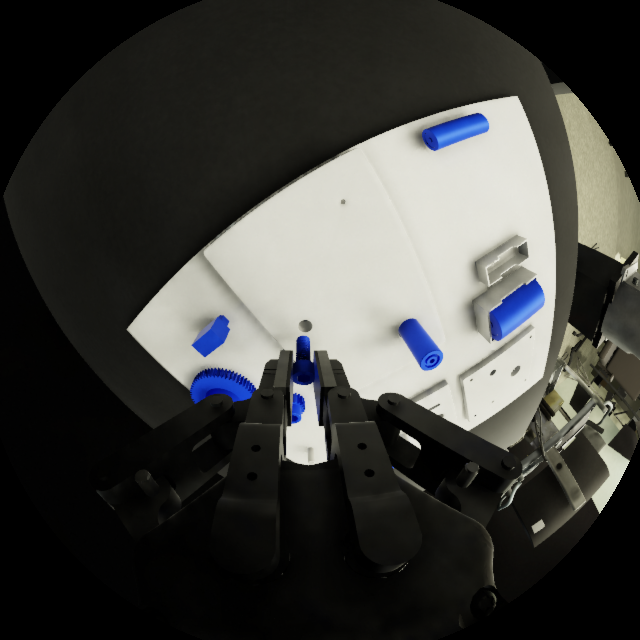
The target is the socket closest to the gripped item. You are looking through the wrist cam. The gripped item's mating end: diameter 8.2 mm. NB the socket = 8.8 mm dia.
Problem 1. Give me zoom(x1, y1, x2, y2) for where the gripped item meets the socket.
zoom(260, 290, 360, 390)
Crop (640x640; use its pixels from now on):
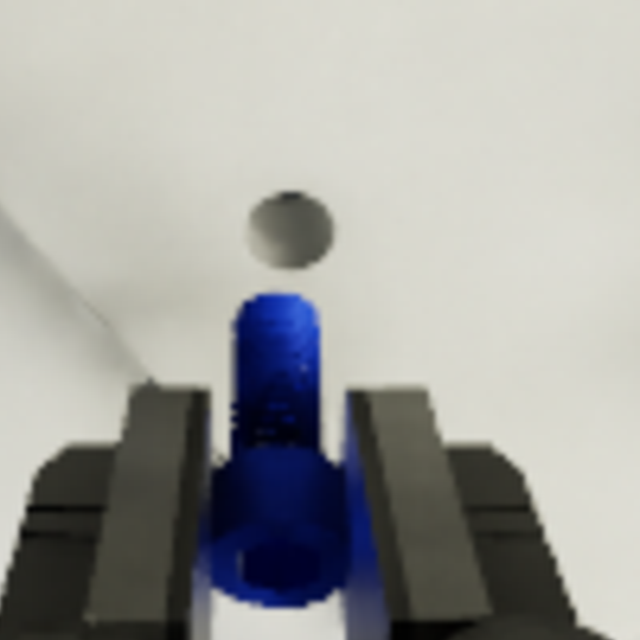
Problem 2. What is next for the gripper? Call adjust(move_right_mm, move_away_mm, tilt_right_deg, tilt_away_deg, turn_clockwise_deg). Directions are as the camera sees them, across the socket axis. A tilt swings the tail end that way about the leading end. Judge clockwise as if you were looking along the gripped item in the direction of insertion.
adjust(1.6, -3.1, 1, -11, 0)
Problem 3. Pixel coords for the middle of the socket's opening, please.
(289, 232)
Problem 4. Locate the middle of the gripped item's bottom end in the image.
(276, 321)
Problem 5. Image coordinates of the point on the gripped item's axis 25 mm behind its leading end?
(278, 534)
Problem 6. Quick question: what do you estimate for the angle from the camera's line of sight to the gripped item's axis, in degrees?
45°
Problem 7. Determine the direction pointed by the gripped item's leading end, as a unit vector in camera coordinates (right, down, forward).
[-0.06, -0.65, 0.76]
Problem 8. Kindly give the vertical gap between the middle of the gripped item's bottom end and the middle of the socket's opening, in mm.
10.8 mm
